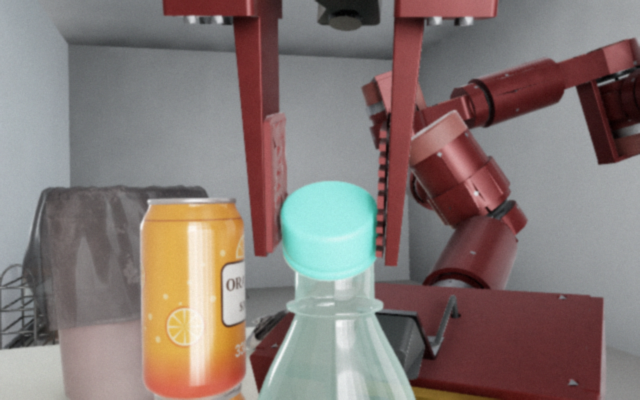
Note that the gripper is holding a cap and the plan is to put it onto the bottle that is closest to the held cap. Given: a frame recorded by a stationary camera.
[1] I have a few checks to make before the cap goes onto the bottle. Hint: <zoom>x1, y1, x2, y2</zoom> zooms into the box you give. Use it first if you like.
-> <zoom>240, 140, 440, 340</zoom>
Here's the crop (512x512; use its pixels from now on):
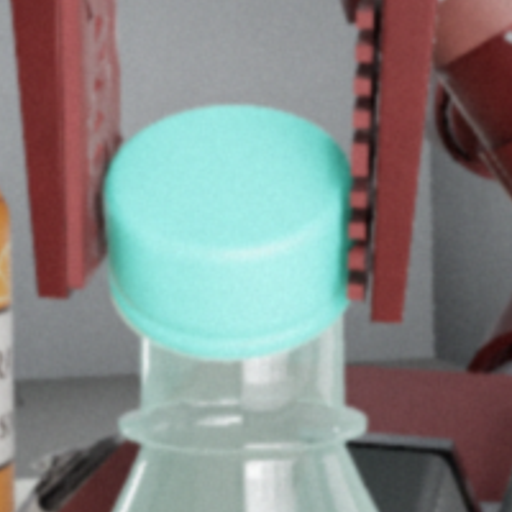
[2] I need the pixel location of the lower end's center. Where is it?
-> x=232, y=272
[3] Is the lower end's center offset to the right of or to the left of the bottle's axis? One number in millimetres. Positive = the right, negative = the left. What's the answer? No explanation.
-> -1
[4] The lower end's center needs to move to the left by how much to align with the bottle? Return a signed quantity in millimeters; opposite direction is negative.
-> -1
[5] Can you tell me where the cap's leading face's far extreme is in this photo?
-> x=229, y=195
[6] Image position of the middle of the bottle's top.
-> x=242, y=415
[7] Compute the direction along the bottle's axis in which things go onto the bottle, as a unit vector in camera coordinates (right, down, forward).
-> [0.02, 1.00, 0.00]
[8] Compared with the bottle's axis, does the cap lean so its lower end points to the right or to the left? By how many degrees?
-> 1° right
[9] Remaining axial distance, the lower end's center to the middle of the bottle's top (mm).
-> 20 mm
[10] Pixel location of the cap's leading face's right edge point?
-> x=356, y=268
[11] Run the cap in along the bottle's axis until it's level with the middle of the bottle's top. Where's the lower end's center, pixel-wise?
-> x=235, y=418
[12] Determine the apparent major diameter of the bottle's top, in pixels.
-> 247
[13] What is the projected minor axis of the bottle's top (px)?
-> 45
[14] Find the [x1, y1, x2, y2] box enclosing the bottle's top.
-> [119, 394, 366, 439]
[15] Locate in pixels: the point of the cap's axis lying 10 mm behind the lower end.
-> x=229, y=215
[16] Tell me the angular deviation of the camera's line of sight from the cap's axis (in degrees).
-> 48
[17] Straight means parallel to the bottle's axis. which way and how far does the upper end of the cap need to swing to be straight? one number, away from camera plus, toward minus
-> +37°
